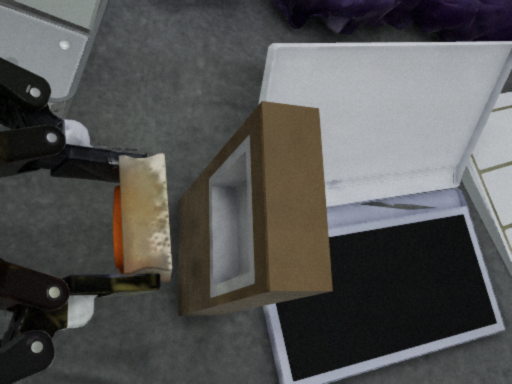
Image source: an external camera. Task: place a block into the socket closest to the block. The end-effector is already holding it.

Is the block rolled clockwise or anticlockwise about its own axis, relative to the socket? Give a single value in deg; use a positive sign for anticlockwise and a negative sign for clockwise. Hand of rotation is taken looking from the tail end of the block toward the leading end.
-1
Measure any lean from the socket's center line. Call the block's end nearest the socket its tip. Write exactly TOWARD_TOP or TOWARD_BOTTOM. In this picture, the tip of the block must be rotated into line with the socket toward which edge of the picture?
TOWARD_BOTTOM
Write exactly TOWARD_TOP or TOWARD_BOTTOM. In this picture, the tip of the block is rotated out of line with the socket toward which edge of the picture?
TOWARD_TOP
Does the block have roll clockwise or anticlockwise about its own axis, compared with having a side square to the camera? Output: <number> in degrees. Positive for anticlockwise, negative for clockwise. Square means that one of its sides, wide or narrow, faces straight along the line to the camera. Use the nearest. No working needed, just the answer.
11
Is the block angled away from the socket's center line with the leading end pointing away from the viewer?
no
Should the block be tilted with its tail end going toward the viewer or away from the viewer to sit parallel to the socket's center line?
toward
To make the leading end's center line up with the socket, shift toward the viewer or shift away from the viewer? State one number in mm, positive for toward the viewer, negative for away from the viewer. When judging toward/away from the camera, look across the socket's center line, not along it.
-1
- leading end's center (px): (167, 222)
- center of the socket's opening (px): (228, 223)
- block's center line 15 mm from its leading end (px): (133, 224)
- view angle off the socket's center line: 73°
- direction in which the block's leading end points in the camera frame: [0.98, -0.06, 0.19]
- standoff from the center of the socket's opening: 28 mm
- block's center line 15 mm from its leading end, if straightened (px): (133, 220)
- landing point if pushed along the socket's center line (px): (229, 224)
